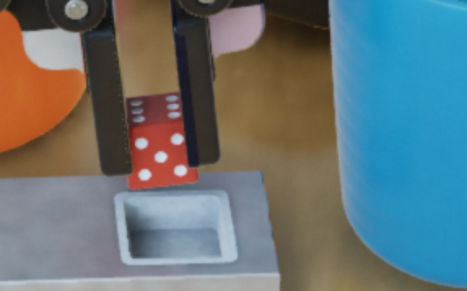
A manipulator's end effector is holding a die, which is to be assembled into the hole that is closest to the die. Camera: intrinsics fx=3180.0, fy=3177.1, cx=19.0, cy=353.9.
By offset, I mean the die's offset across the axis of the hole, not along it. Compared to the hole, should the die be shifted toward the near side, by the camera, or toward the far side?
Toward the near side, 6.4 mm.

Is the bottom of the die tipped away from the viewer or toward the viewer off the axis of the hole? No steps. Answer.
Toward

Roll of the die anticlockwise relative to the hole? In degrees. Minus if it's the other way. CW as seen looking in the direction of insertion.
-1

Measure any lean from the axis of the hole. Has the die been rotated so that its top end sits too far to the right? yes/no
no
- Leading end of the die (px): (161, 171)
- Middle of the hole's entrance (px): (175, 226)
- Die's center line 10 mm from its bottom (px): (157, 130)
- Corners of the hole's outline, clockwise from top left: (122, 197), (219, 194), (229, 256), (130, 259)
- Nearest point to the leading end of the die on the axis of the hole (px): (176, 190)
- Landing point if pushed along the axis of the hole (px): (160, 207)
